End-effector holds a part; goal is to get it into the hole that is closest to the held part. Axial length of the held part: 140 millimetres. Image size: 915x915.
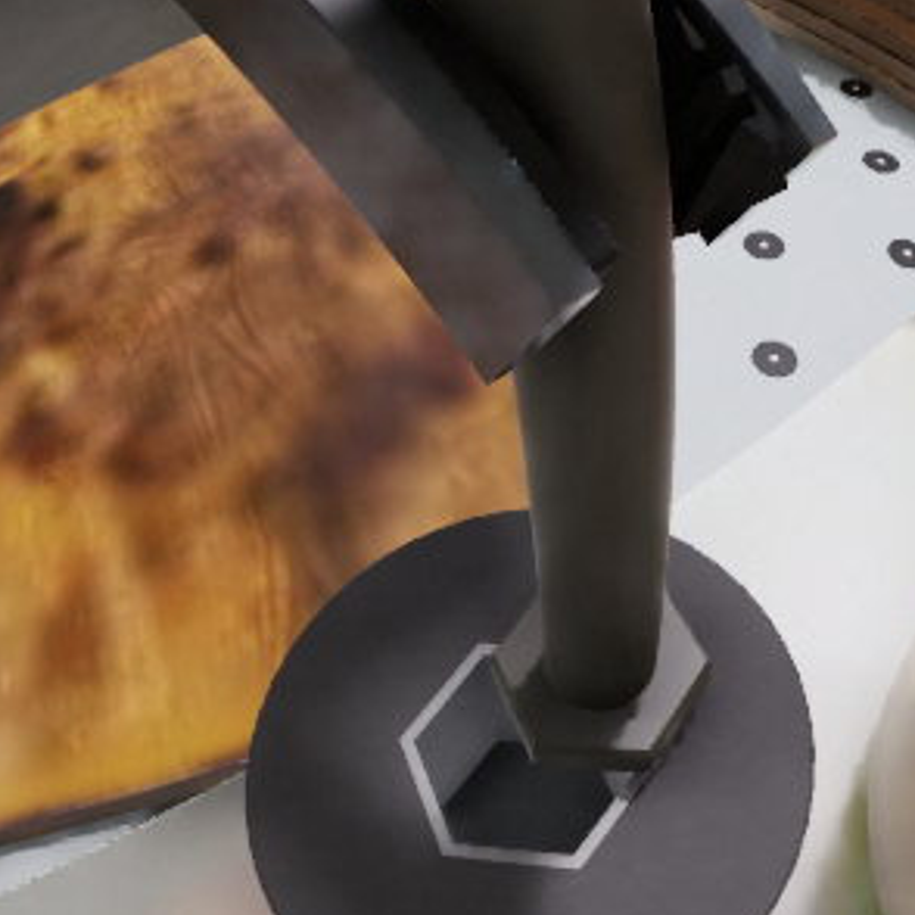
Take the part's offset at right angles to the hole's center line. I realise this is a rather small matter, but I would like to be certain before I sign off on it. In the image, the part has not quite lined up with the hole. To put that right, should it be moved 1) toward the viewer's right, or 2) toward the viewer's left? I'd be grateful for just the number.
2
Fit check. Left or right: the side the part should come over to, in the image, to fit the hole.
Left
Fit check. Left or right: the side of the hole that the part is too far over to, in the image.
Right
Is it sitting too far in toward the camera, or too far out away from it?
Too far out away from it
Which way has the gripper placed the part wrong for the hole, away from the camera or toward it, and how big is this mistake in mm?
Away from the camera, 10.3 mm.
